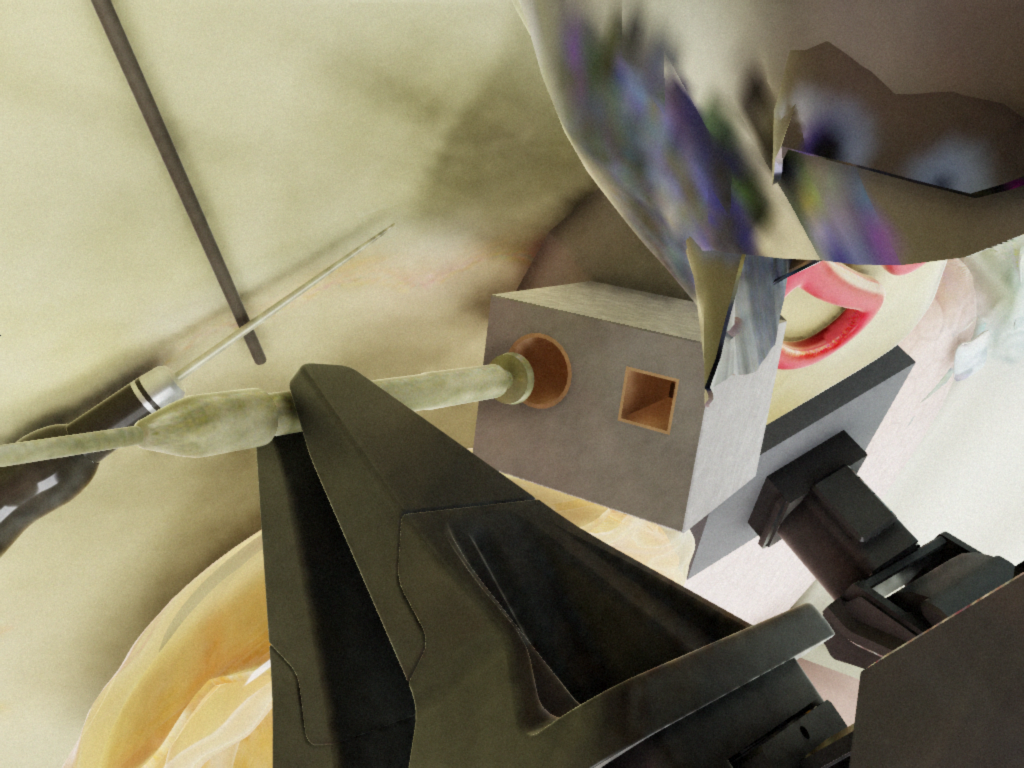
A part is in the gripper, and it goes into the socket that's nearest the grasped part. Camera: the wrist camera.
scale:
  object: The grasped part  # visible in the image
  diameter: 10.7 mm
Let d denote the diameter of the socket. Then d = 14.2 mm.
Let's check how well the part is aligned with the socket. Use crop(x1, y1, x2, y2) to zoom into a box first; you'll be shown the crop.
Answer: crop(400, 260, 620, 480)
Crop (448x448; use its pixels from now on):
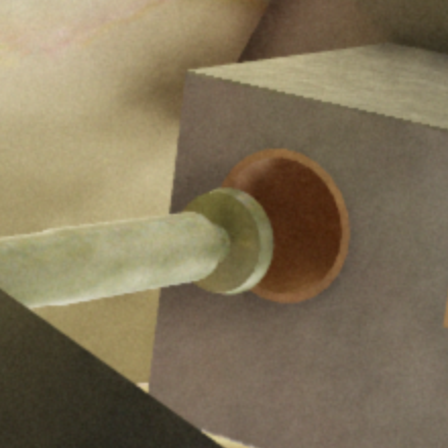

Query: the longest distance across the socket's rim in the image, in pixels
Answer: 139

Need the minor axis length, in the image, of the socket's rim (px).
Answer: 118

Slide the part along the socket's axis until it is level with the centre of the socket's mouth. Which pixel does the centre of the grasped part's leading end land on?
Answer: (263, 231)

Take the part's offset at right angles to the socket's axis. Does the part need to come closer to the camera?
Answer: Yes.

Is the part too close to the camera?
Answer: No.

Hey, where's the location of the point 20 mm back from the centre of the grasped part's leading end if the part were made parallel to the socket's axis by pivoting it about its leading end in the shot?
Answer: (126, 271)

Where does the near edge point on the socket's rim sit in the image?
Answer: (338, 209)

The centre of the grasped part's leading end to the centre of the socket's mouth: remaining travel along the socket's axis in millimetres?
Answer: 5.3 mm

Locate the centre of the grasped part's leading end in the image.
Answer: (237, 239)

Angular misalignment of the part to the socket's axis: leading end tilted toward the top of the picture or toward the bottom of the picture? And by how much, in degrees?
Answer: 4 degrees down

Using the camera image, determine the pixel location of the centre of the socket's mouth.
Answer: (280, 226)

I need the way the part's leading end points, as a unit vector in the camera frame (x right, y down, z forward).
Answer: [0.53, -0.09, 0.84]

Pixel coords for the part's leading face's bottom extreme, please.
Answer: (249, 288)

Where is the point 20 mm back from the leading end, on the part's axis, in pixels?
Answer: (123, 256)

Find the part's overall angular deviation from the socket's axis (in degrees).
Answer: 4
